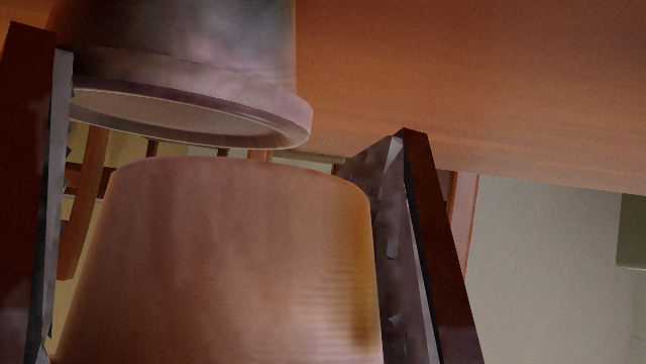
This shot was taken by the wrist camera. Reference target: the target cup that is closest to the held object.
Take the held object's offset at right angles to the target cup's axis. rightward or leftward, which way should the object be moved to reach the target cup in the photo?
leftward
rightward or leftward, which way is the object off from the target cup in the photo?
rightward
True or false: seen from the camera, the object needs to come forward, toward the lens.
False
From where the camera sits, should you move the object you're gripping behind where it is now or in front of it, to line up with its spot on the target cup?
Behind
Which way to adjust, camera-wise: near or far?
Far.
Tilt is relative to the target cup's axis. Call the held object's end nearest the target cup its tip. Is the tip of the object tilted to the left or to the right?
The tip is tilted to the left.
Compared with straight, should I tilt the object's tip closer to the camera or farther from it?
Closer to the camera.
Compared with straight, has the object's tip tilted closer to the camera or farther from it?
Farther from the camera.
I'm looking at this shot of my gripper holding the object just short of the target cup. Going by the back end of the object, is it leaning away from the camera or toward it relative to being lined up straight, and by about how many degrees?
Toward the camera, 6.6°
